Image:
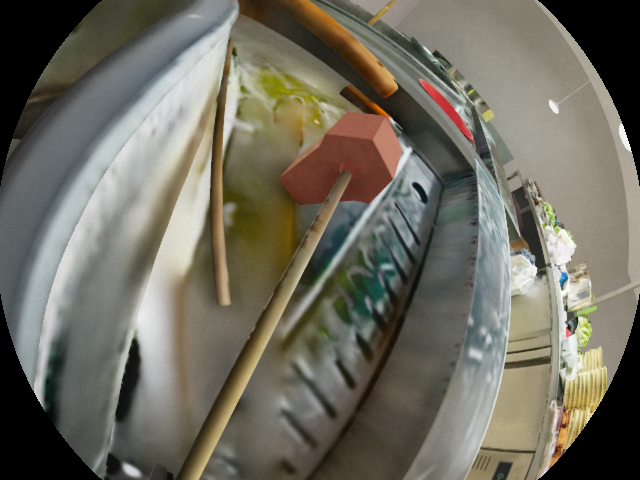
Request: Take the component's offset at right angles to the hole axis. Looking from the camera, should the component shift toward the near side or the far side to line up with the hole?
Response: Near side
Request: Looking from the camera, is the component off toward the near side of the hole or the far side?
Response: Far side
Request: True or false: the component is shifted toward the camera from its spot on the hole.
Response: False
